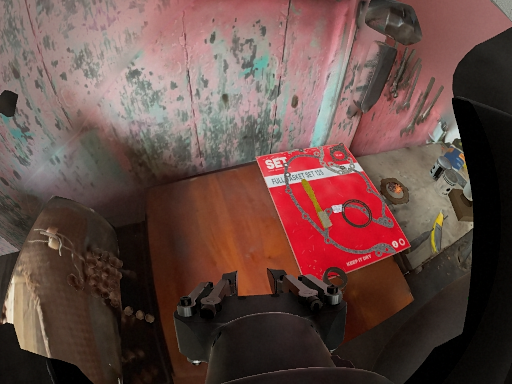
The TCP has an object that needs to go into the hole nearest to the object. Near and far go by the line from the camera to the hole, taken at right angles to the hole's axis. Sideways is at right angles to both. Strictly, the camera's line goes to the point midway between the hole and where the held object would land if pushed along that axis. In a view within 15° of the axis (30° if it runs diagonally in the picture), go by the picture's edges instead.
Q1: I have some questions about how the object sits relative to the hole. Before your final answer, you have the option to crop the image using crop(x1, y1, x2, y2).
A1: crop(412, 150, 512, 250)
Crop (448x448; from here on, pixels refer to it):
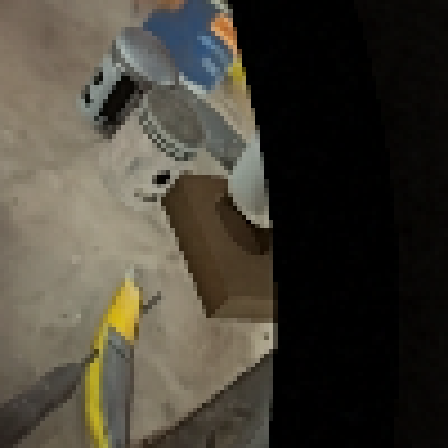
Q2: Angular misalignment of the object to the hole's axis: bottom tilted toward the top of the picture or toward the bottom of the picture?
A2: Down
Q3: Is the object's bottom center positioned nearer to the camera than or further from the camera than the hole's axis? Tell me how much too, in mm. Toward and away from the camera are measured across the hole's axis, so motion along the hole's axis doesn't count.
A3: Can't tell exactly from this view: somewhere between 22.0 mm nearer and 6.0 mm further. A closer look or another angle would help.
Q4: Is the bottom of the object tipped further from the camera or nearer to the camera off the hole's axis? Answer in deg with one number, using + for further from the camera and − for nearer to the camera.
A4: +3
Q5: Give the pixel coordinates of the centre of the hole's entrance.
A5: (243, 223)
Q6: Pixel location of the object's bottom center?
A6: (258, 200)
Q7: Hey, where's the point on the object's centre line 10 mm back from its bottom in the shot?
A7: (264, 190)
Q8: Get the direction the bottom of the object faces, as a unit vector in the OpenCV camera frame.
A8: [0.09, 0.70, 0.71]
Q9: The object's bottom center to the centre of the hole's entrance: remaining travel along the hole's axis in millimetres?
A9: Can't tell exactly from this far: probably 0 to 42 mm. A closer look would help.
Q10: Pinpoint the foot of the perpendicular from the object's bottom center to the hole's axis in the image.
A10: (262, 201)
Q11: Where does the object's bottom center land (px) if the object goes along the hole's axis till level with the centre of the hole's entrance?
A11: (238, 221)
